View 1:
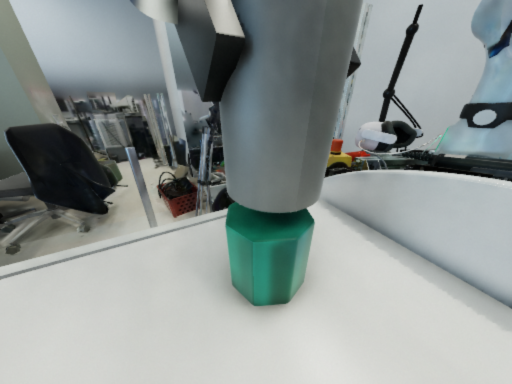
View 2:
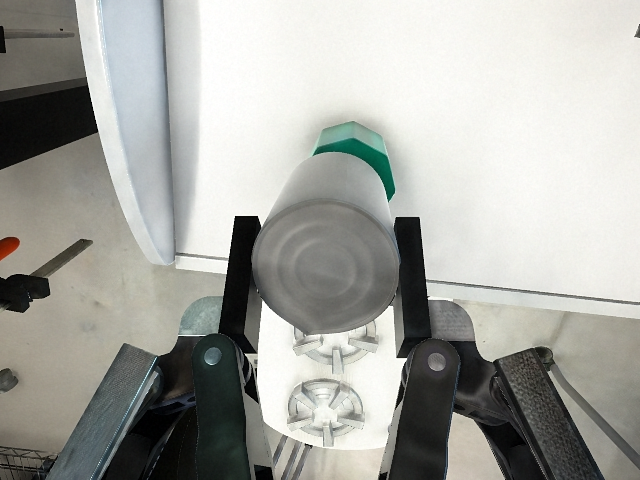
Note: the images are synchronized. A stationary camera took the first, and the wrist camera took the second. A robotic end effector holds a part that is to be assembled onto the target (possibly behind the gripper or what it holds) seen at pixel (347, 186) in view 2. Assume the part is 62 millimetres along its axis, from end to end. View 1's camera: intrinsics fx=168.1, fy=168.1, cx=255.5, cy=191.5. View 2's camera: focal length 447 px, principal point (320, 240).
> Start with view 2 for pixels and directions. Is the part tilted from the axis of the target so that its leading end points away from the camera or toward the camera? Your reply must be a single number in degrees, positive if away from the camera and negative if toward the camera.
2
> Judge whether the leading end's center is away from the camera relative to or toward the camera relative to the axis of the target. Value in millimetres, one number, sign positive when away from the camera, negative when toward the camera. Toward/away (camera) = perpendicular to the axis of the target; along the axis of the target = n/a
4.7
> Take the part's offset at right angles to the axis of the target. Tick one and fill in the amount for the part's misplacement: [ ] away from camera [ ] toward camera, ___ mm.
Away from camera, 4.7 mm
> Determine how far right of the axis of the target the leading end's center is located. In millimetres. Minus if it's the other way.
-5.1
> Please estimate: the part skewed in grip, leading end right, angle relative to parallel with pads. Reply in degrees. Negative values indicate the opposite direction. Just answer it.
1
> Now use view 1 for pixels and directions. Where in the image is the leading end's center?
(272, 188)
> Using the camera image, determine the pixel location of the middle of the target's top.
(268, 211)
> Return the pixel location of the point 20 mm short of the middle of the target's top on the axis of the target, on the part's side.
(269, 170)
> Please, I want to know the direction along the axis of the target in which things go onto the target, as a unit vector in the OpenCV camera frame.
[0.01, 0.89, 0.45]
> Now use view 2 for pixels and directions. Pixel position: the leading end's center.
(334, 203)
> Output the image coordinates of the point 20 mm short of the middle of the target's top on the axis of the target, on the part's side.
(347, 202)
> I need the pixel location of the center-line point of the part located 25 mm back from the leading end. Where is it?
(331, 225)
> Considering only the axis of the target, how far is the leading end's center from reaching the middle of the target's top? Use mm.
8.9 mm
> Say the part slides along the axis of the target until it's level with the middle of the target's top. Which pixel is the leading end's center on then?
(334, 196)
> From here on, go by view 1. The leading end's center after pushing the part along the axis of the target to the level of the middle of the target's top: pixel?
(271, 204)
